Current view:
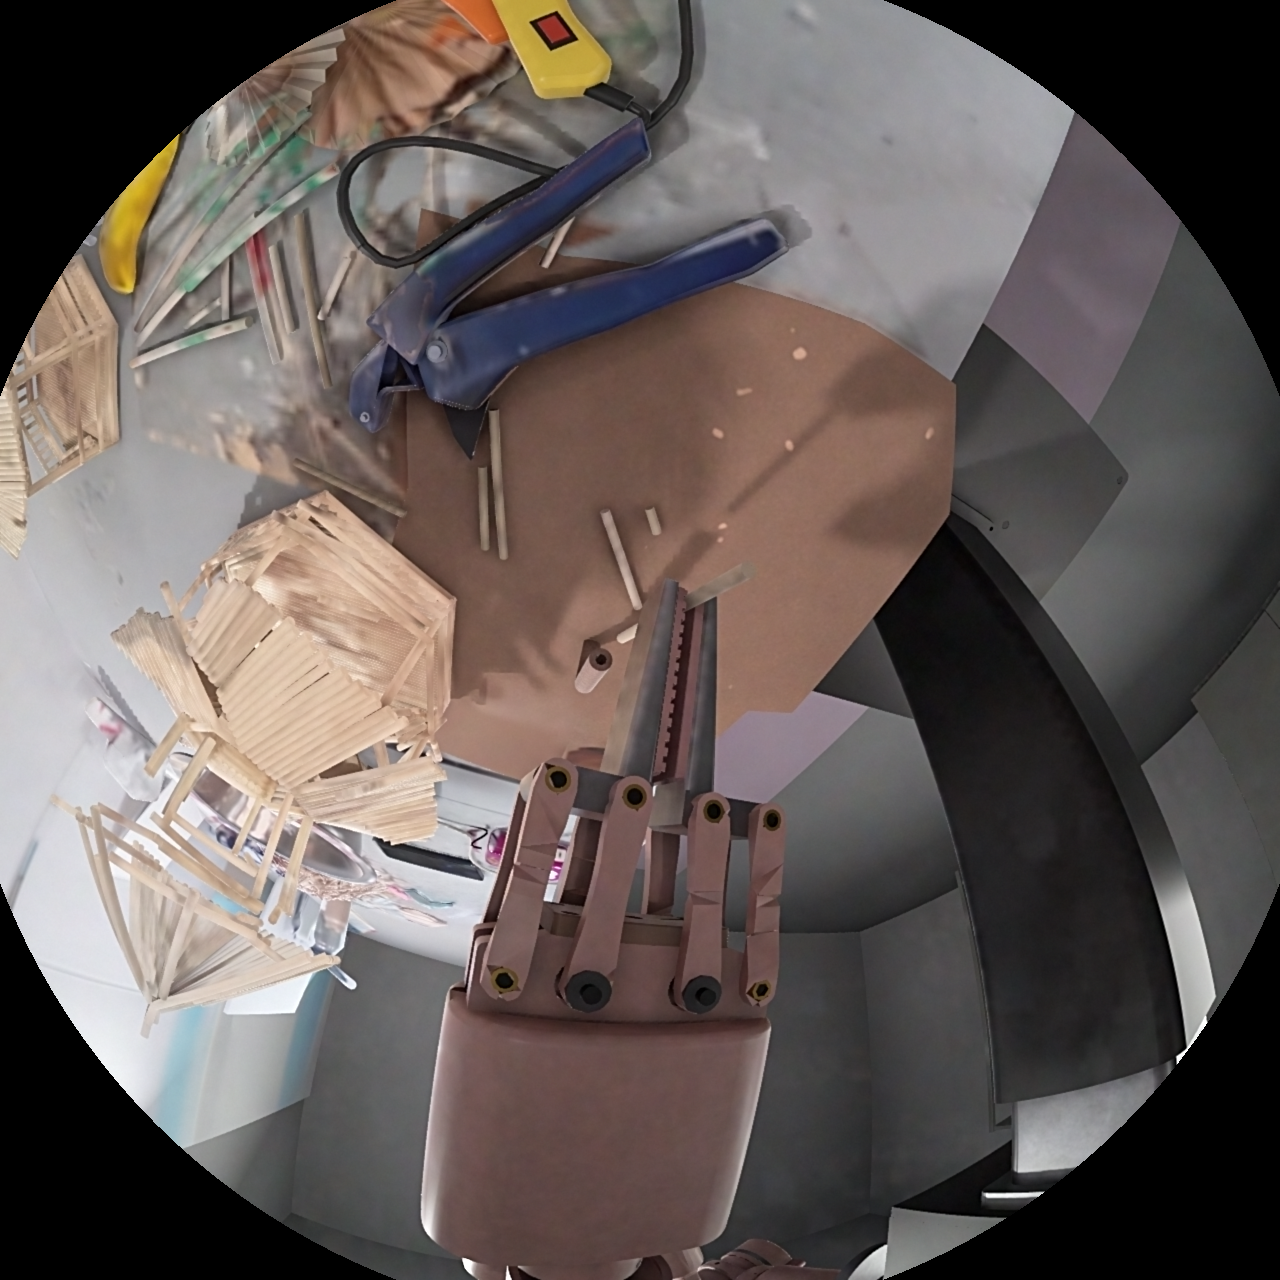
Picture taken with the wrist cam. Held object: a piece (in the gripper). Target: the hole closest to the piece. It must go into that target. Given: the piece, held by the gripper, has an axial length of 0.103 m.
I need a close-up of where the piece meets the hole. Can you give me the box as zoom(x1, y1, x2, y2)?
zoom(560, 590, 660, 690)
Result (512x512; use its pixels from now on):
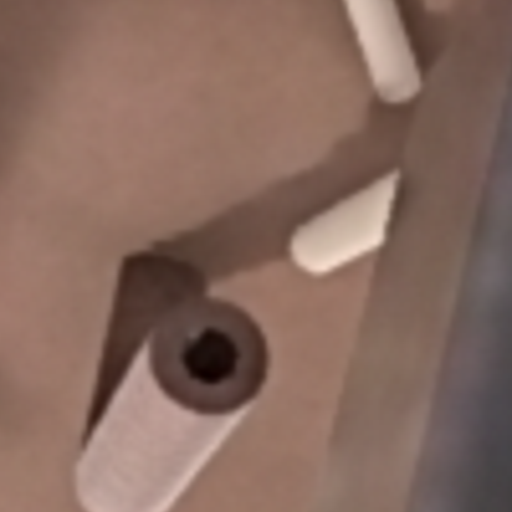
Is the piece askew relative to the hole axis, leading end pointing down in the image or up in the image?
up
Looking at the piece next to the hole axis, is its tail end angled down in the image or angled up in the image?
down
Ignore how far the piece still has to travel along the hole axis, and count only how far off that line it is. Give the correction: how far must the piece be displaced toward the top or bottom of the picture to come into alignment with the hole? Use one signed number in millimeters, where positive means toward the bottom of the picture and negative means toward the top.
+6.7 mm
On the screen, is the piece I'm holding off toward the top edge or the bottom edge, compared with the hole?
top
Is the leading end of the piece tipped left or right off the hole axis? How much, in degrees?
left, 5 deg
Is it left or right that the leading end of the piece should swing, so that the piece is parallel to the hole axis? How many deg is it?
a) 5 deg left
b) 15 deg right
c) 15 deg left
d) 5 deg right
d
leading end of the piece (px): (316, 246)
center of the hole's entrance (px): (209, 355)
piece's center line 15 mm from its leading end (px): (371, 216)
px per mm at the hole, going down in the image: 10.9
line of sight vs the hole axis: 18 deg
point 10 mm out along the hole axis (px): (229, 326)
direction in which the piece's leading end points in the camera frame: [-0.33, 0.16, 0.93]
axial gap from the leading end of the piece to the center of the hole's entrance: 12.8 mm
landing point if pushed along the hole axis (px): (285, 288)
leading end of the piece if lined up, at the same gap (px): (236, 317)
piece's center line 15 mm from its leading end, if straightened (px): (356, 191)
